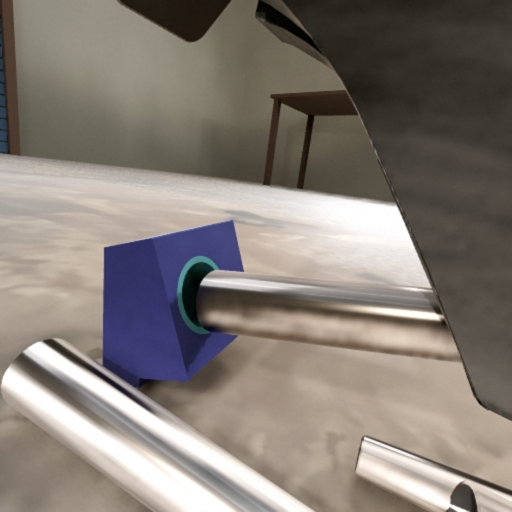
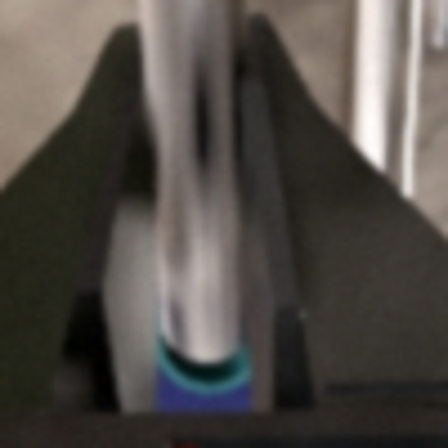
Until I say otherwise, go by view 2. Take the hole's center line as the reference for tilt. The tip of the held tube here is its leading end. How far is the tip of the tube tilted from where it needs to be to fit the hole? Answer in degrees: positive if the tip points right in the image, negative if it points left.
-6°
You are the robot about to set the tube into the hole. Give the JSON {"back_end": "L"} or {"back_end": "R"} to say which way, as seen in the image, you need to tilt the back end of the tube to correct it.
{"back_end": "L"}
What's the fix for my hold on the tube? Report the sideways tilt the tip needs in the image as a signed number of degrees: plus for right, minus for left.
6°
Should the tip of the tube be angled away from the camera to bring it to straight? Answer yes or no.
yes
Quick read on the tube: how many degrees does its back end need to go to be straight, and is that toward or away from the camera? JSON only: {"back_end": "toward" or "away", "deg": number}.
{"back_end": "toward", "deg": 6}
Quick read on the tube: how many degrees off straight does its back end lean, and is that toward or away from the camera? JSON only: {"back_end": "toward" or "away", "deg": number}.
{"back_end": "away", "deg": 6}
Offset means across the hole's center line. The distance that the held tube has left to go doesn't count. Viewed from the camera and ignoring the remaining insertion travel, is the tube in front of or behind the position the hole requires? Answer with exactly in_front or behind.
behind
